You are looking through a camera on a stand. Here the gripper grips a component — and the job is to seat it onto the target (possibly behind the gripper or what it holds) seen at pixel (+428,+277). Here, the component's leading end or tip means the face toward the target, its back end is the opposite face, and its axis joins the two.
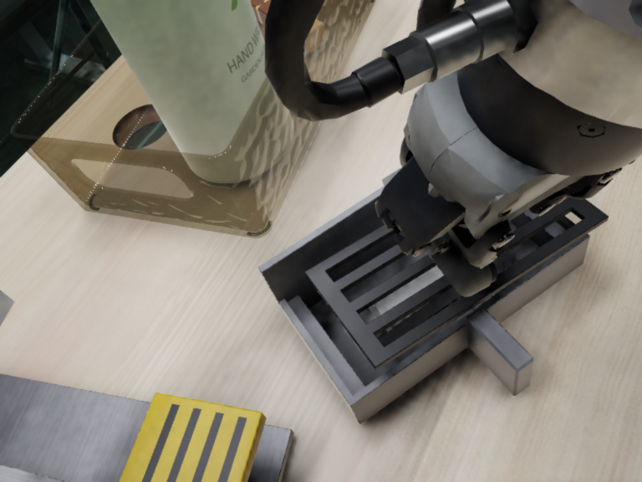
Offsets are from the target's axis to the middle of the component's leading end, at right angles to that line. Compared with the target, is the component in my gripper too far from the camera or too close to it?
It's too far from the camera.
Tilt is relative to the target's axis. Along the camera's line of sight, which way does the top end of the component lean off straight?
Away from the camera
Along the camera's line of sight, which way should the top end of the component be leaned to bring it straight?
Toward the camera
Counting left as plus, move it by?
13.5 mm
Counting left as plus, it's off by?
-13.5 mm
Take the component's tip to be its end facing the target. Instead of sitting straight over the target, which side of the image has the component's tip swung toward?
Left
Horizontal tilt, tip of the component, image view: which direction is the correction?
Right
